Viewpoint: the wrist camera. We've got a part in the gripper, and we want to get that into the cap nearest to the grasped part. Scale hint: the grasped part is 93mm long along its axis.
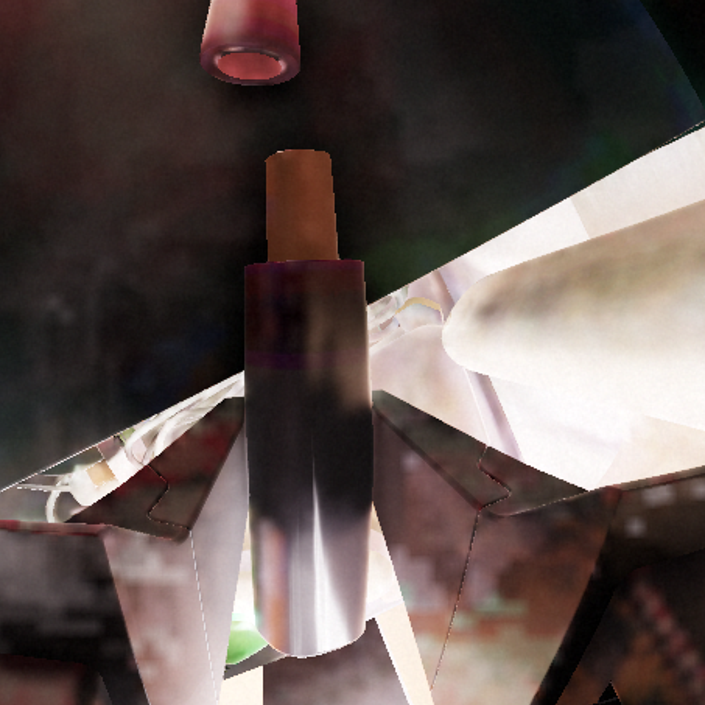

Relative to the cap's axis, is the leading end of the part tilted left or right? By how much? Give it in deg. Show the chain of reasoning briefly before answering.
Leading end at [297, 155]
50 mm back along its center line: [309, 433]
If it were straight, that would be at [278, 438]
The difference has a component of 32.6 px right
At about 5.61 px/mm, that's 32.6 / 5.61 = 5.8 mm
Its tail end leans asin(5.8 / 50) = 7° that way, so its leading end points left
=> 7° left
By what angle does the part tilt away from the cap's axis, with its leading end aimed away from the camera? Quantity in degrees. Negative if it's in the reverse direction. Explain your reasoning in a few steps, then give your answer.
If it were straight, the part would be seen about 72° from end-on
It's seen about 77° from end-on
Its tail end leans 77 - 72 = 5° away from the camera, so its leading end points towards the camera
=> -5
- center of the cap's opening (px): [249, 66]
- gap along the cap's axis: 18.0 mm
